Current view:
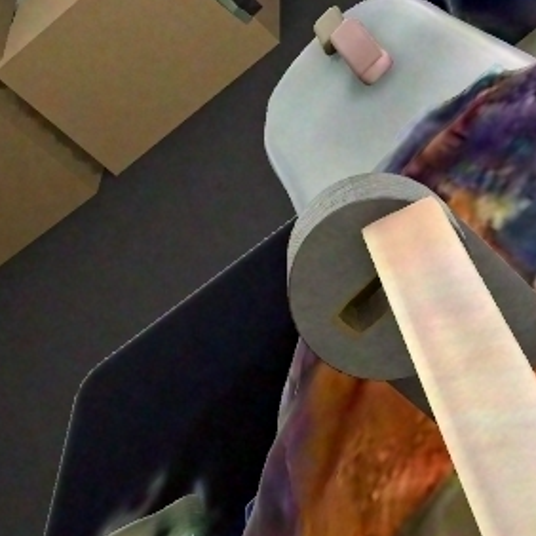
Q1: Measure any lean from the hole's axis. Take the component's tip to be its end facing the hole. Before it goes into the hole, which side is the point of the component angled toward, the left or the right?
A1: It's angled toward the left.
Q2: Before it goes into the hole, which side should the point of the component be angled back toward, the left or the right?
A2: It should be angled back toward the right.
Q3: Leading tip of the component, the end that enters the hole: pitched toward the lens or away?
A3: Toward the lens
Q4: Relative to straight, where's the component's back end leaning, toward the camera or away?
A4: It's leaning away from the camera.
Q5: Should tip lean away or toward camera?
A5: away
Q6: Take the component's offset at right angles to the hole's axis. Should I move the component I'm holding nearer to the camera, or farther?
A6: I should move it farther.
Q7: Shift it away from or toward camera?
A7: Away
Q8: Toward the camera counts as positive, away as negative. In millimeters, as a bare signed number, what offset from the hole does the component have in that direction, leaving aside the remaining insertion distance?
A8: 19
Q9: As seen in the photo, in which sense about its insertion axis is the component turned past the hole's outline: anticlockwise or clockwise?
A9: clockwise
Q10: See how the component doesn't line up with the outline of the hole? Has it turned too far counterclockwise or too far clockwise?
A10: clockwise
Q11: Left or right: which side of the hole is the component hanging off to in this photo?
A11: right
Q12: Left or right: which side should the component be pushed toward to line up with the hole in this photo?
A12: left
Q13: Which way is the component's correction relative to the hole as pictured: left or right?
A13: Left
